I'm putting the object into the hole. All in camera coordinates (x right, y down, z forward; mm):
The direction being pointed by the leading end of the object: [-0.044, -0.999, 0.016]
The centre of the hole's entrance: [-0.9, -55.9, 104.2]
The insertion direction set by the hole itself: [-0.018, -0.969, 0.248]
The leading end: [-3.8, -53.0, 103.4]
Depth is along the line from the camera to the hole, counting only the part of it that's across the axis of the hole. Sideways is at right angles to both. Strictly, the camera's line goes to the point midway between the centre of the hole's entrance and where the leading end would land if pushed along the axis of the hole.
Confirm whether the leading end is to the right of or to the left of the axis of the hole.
left

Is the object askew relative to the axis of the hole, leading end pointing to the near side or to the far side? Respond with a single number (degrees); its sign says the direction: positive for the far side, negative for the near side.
-13

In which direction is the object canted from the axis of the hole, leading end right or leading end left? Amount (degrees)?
left, 2°
